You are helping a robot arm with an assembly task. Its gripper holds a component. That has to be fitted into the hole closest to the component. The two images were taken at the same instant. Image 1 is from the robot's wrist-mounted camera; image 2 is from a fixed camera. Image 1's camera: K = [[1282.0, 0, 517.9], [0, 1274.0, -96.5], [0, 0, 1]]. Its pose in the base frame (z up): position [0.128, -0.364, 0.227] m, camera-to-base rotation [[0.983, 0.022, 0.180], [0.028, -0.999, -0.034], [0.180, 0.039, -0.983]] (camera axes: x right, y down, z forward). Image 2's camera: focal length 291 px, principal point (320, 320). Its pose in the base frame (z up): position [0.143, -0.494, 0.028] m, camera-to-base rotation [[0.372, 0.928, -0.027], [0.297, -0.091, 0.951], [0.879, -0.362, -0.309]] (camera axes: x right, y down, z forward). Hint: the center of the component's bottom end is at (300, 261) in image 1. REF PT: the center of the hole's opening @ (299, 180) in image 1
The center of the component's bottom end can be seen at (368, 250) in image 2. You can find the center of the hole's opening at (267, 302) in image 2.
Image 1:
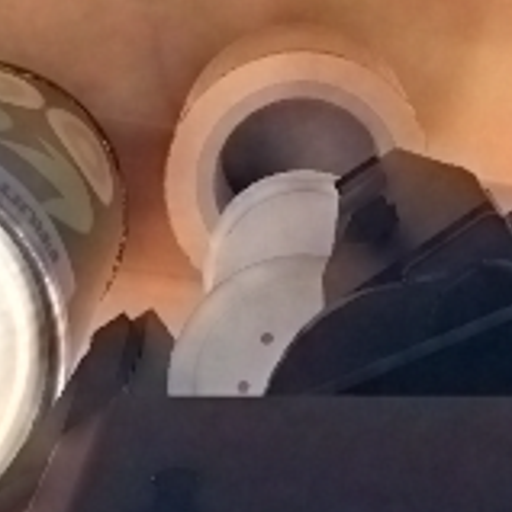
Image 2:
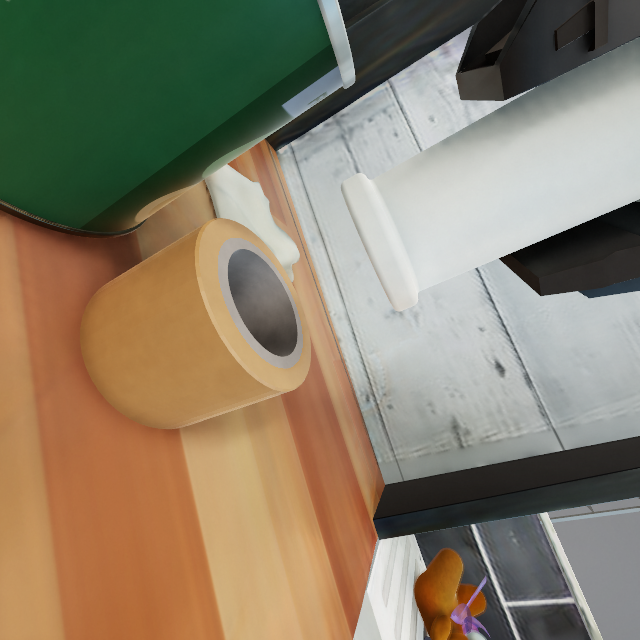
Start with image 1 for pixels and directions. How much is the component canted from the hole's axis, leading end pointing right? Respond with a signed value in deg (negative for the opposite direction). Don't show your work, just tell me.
1
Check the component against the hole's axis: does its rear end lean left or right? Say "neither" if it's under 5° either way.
neither
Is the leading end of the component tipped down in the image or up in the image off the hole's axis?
Down
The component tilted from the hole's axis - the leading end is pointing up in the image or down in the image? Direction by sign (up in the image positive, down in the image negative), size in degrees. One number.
-2
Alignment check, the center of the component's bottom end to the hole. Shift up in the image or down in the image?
Up
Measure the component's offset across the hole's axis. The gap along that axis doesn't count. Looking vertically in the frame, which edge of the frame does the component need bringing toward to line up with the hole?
The top edge
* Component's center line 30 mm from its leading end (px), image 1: (298, 324)
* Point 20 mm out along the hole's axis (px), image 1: (300, 210)
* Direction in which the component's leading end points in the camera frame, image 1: [-0.16, -0.01, 0.99]
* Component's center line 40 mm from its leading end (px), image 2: (575, 149)
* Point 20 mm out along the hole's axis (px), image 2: (334, 271)
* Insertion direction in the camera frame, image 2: [-0.88, 0.36, 0.31]
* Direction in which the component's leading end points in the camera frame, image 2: [-0.88, 0.38, 0.28]
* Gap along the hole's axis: 30 mm
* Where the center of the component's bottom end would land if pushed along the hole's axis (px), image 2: (257, 302)
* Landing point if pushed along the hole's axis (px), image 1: (298, 210)
